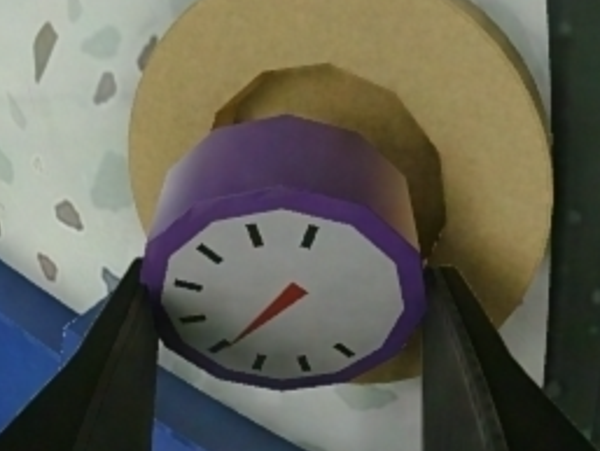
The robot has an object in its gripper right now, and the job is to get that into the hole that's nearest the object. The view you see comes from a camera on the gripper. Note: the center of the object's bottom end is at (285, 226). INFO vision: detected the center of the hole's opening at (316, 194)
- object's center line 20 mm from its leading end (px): (281, 306)
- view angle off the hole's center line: 28 deg
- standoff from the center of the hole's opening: 13 mm
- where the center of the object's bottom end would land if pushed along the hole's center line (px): (310, 202)
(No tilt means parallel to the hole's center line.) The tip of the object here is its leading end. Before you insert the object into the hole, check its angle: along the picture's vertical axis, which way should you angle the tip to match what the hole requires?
Down
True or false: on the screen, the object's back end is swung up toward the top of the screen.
False
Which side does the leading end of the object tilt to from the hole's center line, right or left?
left
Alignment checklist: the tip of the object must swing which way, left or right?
right
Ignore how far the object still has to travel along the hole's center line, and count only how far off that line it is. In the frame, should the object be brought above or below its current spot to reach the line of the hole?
Above
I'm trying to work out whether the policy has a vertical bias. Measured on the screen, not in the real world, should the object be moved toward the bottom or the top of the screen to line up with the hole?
Top
